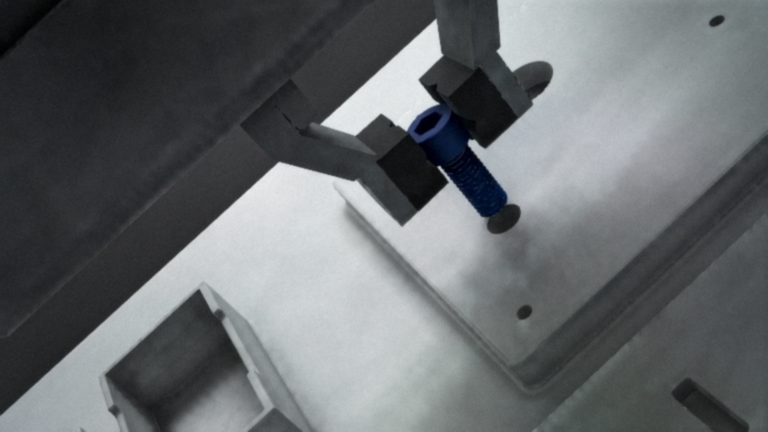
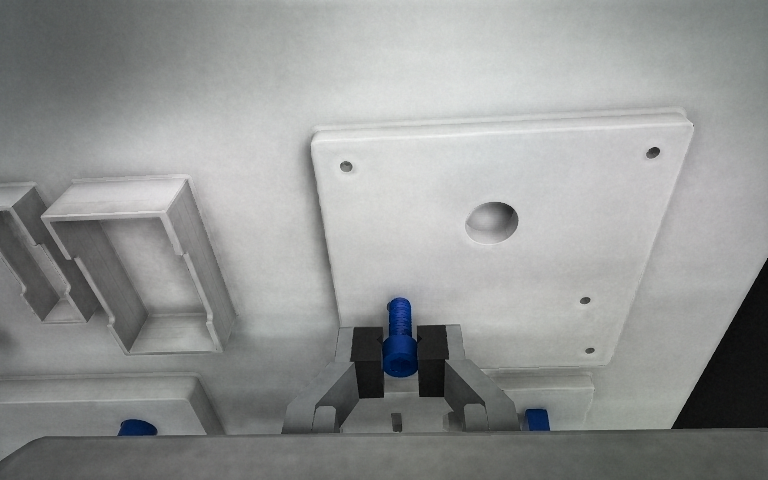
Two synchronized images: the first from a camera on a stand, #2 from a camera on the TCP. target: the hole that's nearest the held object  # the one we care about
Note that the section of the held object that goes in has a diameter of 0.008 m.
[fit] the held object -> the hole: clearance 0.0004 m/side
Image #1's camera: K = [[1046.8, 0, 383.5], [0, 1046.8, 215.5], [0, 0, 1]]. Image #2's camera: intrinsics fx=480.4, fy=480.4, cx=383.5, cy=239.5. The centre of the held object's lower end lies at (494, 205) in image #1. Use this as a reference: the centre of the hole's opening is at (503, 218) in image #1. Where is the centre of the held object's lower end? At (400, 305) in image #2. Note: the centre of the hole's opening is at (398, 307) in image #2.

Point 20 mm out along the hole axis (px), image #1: (459, 162)
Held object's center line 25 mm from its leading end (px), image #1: (435, 133)
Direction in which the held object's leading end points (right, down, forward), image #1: [0.58, 0.65, 0.49]
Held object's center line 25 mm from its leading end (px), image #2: (400, 357)
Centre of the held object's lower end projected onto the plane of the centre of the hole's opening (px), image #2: (400, 301)
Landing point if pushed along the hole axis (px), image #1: (498, 211)

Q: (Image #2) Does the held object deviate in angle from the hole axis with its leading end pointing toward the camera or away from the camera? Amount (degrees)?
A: Away, 3°

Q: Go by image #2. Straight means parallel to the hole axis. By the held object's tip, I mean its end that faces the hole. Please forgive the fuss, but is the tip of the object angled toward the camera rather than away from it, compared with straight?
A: No

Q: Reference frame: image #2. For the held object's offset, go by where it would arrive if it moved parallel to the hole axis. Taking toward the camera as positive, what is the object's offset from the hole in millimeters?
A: 3 mm

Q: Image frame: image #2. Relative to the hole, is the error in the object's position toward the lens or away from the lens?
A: Toward the lens
